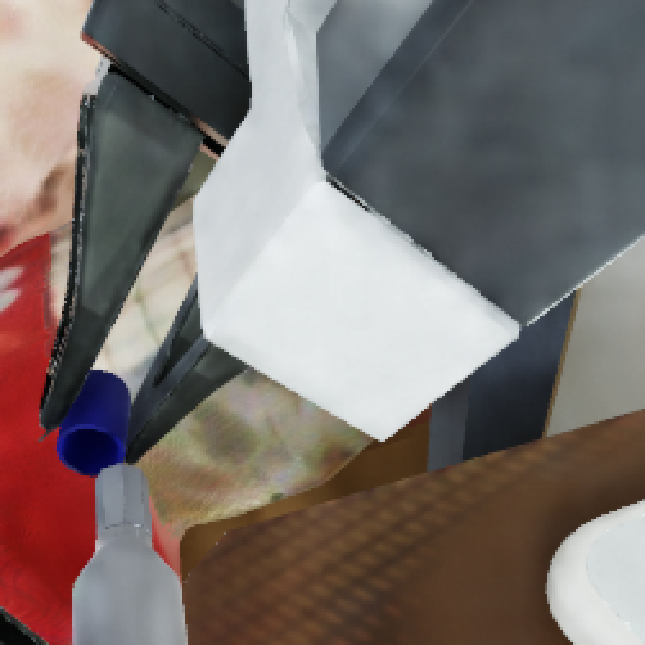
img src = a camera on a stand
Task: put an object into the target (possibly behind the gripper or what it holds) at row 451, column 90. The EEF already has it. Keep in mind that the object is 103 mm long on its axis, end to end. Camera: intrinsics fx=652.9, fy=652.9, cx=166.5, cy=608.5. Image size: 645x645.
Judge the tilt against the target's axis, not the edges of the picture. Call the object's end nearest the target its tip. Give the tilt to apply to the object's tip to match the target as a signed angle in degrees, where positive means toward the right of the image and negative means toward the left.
+8.2°
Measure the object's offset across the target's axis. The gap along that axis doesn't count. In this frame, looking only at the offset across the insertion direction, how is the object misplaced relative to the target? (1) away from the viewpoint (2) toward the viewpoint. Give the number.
1
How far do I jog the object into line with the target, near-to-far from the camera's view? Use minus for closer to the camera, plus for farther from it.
-5 mm
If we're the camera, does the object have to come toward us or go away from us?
toward us
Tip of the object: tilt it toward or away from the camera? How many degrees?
Away, 4.4°
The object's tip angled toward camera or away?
toward
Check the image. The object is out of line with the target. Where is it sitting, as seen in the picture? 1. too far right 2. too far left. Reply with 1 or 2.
1
